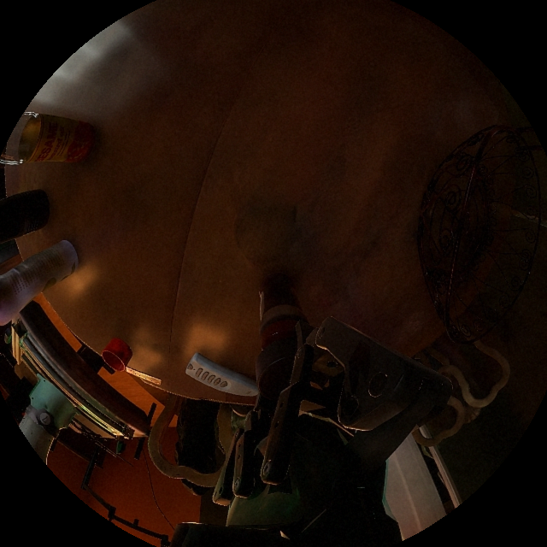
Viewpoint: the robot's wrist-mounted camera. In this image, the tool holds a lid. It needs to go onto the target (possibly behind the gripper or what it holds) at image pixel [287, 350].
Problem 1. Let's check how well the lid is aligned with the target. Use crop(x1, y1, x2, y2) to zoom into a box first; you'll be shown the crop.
crop(220, 300, 320, 400)
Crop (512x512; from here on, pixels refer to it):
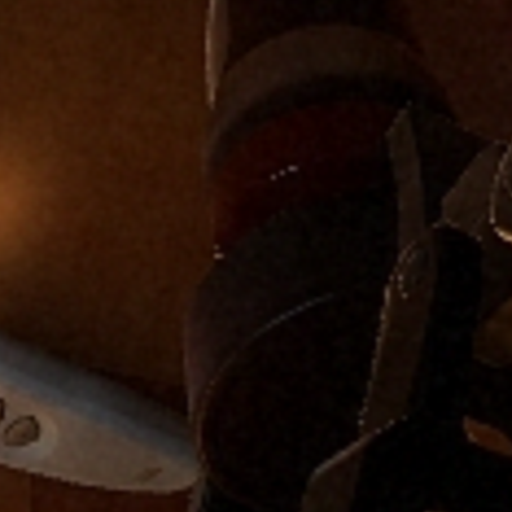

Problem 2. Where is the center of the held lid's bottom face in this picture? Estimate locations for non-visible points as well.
[359, 322]

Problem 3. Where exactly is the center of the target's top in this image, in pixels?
[349, 259]

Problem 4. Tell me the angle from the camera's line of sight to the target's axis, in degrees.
46

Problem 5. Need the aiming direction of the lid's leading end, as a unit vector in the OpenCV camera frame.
[-0.14, -0.32, 0.94]

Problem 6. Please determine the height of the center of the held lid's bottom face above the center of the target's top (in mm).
13.2

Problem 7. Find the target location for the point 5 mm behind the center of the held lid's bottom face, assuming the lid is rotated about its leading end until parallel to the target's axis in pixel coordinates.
[364, 348]

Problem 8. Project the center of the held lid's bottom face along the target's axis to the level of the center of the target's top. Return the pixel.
[349, 258]

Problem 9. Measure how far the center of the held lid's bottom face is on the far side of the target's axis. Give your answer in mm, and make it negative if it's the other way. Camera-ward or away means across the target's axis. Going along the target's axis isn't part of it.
-0.2

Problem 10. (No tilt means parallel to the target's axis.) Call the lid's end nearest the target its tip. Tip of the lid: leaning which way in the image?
Left

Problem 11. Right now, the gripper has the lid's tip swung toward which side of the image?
Left

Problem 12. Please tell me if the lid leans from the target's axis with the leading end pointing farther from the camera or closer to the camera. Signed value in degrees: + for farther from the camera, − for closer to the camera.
4

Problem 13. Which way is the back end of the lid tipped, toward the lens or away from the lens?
Toward the lens
